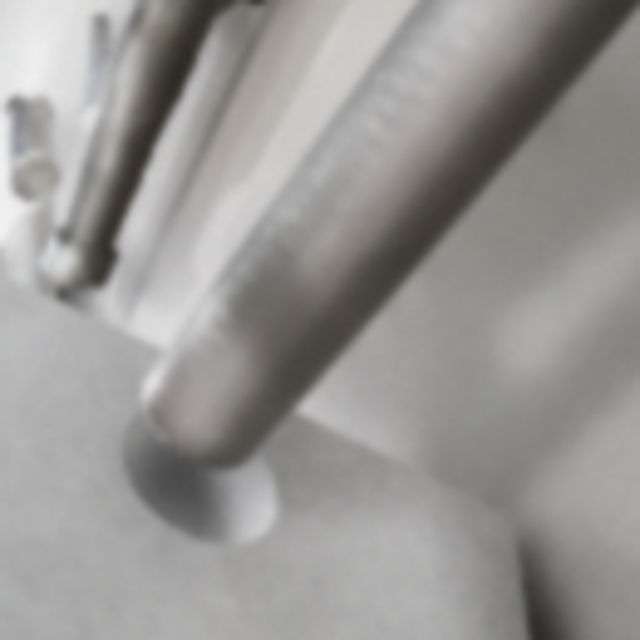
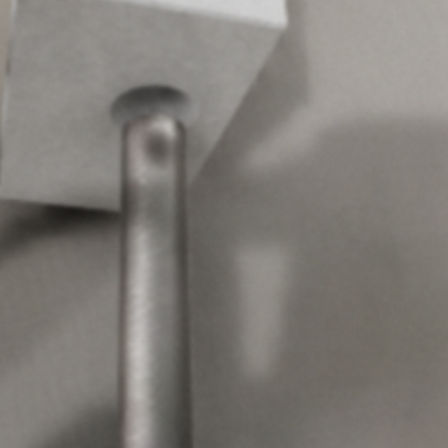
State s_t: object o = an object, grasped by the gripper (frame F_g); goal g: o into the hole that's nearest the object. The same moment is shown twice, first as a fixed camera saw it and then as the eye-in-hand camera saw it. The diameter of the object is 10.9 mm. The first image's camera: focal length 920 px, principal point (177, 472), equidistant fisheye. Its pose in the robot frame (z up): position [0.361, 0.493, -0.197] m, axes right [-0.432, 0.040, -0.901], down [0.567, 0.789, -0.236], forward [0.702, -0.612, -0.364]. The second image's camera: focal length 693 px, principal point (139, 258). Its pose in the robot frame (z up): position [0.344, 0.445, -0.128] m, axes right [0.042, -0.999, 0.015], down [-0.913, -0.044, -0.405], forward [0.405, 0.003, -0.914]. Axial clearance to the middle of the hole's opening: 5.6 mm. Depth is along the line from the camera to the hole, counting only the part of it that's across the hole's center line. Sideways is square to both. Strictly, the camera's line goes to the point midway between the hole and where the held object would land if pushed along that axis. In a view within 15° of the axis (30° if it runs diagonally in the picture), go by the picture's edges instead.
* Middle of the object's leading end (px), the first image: (197, 422)
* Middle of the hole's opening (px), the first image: (201, 471)
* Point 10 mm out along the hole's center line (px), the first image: (256, 397)
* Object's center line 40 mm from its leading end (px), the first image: (510, 23)
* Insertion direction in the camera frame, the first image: [-0.43, 0.60, 0.68]
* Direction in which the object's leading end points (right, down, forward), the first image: [-0.47, 0.59, 0.66]
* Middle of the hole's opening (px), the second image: (153, 113)
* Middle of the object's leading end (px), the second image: (153, 129)
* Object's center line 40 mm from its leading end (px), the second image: (155, 364)
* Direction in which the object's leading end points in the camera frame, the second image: [0.00, -0.93, 0.36]
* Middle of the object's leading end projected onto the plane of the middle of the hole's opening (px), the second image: (153, 101)
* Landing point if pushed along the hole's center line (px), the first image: (168, 463)
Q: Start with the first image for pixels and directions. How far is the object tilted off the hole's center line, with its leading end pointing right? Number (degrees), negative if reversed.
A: -2
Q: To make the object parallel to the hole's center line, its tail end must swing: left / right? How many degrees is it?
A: Left, 2°
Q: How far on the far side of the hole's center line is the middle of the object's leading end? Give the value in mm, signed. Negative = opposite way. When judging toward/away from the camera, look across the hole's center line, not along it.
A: -1.7
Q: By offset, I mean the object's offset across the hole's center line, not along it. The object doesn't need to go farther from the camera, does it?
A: Yes, it does.
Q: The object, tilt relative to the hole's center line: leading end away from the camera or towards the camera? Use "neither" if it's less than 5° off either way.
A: neither
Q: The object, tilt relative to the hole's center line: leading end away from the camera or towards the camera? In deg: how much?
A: Towards, 1°
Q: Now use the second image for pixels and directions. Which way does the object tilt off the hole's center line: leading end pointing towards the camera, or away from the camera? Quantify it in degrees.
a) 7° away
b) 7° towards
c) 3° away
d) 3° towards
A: d
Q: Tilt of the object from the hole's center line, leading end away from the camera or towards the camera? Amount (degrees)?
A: Towards, 3°
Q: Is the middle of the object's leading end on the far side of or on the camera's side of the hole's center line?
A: Camera's side
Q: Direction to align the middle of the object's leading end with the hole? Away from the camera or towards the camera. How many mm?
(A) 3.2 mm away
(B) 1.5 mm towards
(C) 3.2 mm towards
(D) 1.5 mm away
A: A
